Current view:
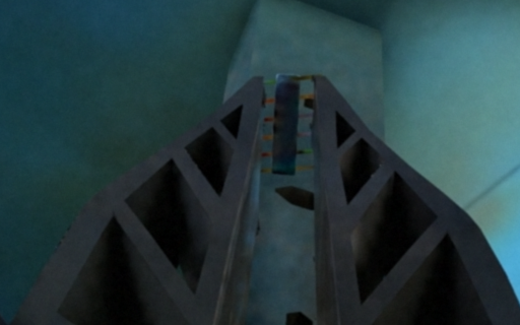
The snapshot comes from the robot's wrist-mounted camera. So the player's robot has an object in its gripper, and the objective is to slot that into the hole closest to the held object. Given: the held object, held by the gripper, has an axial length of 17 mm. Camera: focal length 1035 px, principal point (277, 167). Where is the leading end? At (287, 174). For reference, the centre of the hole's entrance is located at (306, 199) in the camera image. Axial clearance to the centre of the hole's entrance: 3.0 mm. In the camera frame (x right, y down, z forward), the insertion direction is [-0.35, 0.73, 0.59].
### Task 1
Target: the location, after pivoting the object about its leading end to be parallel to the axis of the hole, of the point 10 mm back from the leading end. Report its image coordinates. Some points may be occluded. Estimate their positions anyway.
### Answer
(313, 122)
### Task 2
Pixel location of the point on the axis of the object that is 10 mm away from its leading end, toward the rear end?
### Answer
(290, 118)
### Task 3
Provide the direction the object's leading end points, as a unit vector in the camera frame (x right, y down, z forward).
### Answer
[-0.04, 0.78, 0.62]
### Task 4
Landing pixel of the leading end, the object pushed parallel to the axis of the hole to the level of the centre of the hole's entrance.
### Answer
(280, 189)
